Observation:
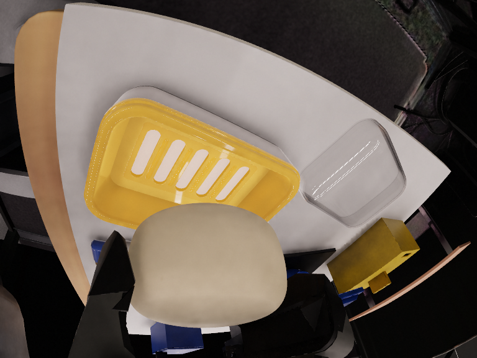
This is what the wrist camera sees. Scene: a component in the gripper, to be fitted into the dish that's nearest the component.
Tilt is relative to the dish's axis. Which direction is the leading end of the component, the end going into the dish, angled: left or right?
right

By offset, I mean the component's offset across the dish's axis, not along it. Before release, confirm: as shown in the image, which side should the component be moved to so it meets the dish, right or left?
Left

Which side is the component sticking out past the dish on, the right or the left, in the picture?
right

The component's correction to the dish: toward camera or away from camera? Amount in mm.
Away from camera, 12.9 mm.

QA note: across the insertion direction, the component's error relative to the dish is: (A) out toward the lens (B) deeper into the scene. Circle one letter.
A
